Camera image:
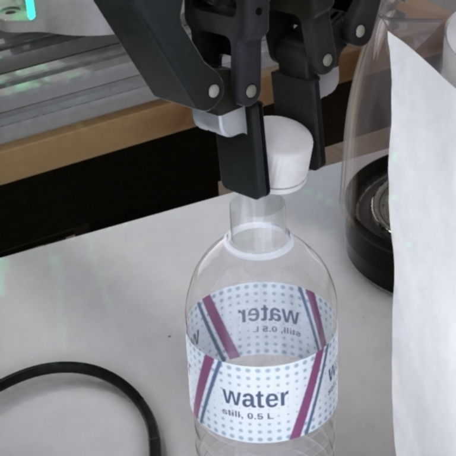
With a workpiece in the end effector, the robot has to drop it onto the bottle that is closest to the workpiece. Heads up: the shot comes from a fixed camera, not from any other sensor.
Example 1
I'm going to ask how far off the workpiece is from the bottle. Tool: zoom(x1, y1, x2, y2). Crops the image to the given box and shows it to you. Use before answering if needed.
zoom(180, 120, 330, 270)
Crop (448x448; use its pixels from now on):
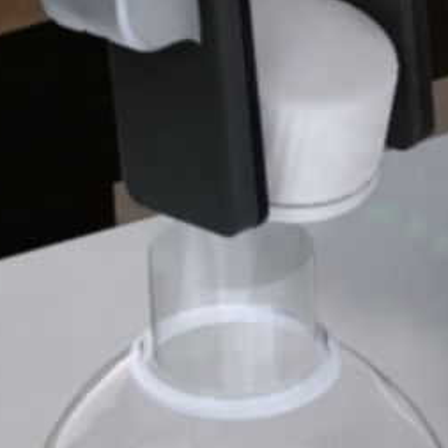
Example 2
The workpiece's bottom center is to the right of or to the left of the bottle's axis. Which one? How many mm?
right, 6 mm
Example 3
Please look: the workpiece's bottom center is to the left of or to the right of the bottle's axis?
right
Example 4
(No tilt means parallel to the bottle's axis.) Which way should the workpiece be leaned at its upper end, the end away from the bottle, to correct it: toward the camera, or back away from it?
Back away from it
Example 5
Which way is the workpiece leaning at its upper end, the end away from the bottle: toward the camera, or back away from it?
Toward the camera
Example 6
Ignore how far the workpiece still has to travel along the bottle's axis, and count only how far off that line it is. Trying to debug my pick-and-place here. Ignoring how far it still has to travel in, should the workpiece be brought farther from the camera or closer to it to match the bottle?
Farther
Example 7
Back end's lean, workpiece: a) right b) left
a
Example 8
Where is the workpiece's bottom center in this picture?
[273, 156]
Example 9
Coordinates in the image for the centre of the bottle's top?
[230, 248]
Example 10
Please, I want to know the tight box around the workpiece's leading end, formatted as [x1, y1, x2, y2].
[170, 92, 377, 222]
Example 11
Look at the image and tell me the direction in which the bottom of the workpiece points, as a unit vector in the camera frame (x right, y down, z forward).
[-0.13, 0.76, 0.63]
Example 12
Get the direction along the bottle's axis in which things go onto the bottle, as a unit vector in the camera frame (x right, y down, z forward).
[0.04, 0.87, 0.50]
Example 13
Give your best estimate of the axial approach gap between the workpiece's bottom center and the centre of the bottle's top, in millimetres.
15 mm
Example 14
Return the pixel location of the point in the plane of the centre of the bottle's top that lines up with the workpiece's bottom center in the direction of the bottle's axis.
[276, 257]
